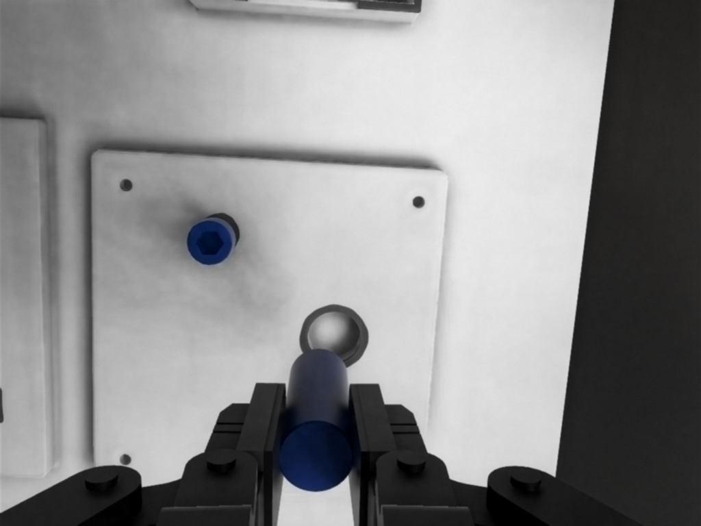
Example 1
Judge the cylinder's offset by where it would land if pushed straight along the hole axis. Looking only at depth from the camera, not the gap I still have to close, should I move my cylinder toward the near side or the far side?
Toward the near side.

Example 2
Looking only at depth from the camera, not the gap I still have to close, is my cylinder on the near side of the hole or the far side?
It's on the far side.

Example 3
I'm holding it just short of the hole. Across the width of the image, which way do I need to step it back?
To the right.

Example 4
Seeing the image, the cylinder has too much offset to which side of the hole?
The left
